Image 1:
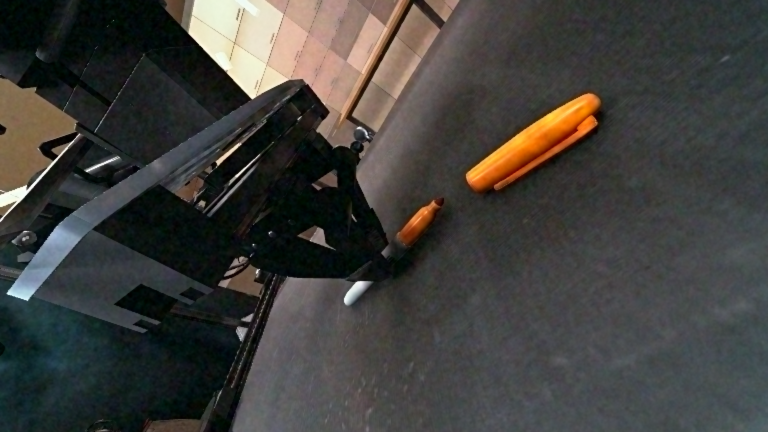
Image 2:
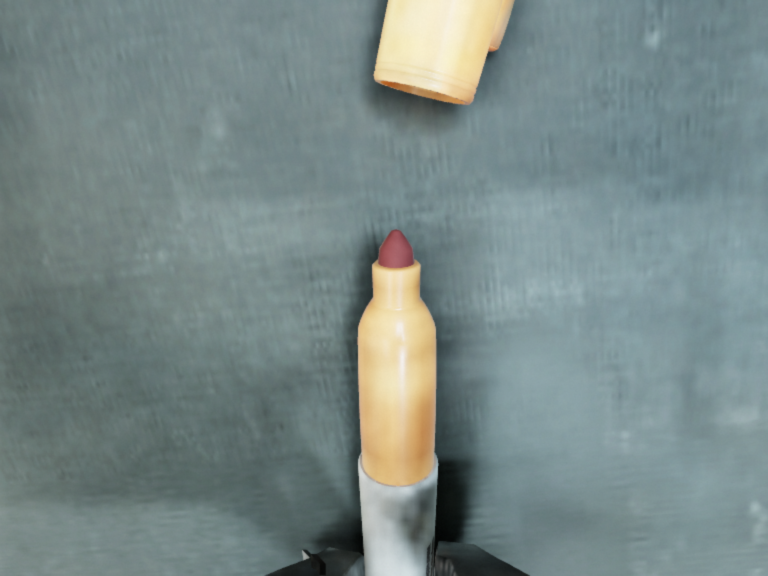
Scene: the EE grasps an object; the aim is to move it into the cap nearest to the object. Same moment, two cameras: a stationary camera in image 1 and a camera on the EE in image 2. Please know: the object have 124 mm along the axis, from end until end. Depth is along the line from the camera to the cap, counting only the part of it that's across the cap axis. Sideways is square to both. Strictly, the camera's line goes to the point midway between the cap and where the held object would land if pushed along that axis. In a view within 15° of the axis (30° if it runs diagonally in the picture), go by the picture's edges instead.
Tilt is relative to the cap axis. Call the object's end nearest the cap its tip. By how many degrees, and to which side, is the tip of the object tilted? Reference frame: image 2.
14° to the left

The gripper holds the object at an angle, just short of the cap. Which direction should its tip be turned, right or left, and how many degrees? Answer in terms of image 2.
Right, 14 degrees

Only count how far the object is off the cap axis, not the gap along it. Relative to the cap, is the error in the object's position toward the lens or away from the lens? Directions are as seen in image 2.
Toward the lens

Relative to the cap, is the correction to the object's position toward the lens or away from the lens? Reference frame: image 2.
Away from the lens

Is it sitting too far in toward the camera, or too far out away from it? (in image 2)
Too far in toward the camera

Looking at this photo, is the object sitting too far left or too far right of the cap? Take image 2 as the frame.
It's sitting too far right.

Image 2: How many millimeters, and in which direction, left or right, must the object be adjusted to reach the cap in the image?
0.9 mm, left

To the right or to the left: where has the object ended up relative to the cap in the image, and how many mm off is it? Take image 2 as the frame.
To the right, 0.9 mm

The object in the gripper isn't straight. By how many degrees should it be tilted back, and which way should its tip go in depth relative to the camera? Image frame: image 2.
4°, tip away from the camera
